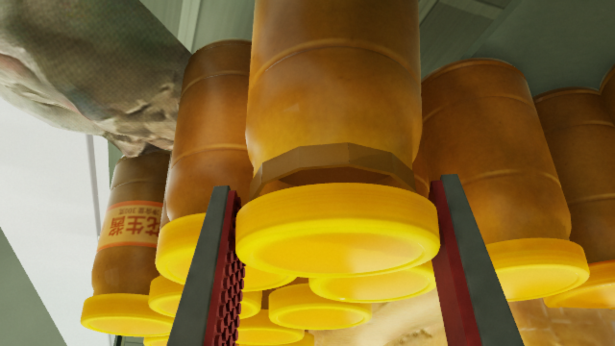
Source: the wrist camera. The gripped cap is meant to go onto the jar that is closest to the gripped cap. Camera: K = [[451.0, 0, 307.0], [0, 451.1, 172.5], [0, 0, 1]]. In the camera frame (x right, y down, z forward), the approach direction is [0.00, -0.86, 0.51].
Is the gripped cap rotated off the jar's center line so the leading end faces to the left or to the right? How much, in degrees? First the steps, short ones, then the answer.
Leading end at [335, 222]
10 mm back along its center line: [336, 254]
If it were straight, that would be at [336, 253]
The difference has a component of 0.0 px to the left
At about 3.46 px/mm, that's 0.0 / 3.46 = 0.0 mm
Its tail end leans asin(0.0 / 10) = 0° that way
So: 0°
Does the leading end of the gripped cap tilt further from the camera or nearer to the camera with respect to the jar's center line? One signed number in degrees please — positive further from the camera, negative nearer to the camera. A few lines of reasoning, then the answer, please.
Leading end at [335, 222]
10 mm back along its center line: [336, 254]
If it were straight, that would be at [336, 253]
The difference has a component of 1.2 px further from the camera
At about 1.22 px/mm, that's 1.2 / 1.22 = 1.0 mm
Its tail end leans asin(1.0 / 10) = 6° that way, so its leading end points nearer to the camera
So: -6
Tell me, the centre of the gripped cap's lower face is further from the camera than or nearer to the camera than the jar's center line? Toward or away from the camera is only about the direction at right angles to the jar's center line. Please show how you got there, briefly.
Leading end at [335, 222], jar at [332, 207]
Gap along the axis ≈ 6.9 mm
Pushed straight on, it lands at [334, 201]
Its miss has a component of 5.9 px nearer to the camera
Scale that way ≈ 1.44 px/mm
Offset = 5.9 / 1.44 = 4.1 mm
So: Nearer
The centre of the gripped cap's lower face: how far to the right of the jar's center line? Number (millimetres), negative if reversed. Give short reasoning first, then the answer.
Leading end at [335, 222], jar at [332, 207]
Gap along the axis ≈ 6.9 mm
Pushed straight on, it lands at [334, 201]
Its miss has a component of 2.3 px to the right
Scale that way ≈ 3.22 px/mm
Offset = 2.3 / 3.22 = 0.7 mm
So: 0.7
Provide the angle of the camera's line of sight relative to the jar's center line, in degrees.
64°
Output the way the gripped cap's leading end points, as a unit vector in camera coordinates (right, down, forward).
[-0.01, -0.91, 0.42]
